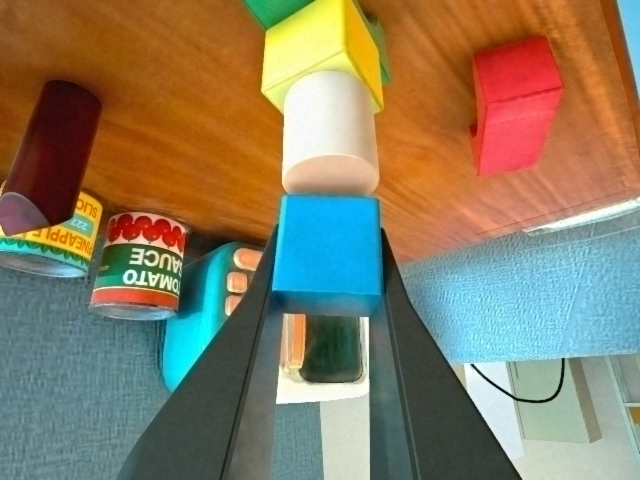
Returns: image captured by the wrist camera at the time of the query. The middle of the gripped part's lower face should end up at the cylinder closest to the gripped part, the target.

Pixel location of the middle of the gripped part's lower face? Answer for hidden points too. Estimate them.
[329, 218]

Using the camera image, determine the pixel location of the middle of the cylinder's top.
[330, 184]

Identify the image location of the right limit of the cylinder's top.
[379, 182]

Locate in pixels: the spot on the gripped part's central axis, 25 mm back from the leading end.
[326, 292]

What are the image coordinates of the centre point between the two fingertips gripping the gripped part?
[332, 238]

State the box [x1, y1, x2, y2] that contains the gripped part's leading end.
[280, 193, 380, 237]

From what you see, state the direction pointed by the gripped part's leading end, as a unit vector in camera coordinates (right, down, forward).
[0.04, -0.91, 0.40]

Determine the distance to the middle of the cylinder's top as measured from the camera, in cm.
10.9 cm

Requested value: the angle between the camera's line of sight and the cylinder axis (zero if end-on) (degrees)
58 degrees

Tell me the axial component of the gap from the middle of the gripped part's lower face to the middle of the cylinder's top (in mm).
4 mm

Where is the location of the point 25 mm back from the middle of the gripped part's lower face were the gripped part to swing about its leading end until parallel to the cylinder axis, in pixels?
[331, 292]

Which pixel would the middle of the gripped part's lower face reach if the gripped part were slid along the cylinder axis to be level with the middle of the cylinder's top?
[329, 207]

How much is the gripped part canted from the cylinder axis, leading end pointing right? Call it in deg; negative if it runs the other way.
3

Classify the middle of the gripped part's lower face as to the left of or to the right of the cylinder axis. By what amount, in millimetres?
left, 1 mm

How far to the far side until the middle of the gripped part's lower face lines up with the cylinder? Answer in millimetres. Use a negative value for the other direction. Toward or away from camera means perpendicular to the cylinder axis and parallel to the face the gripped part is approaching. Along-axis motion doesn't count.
-15

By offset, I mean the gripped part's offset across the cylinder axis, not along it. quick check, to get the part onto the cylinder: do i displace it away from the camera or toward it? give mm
toward the camera, 15 mm
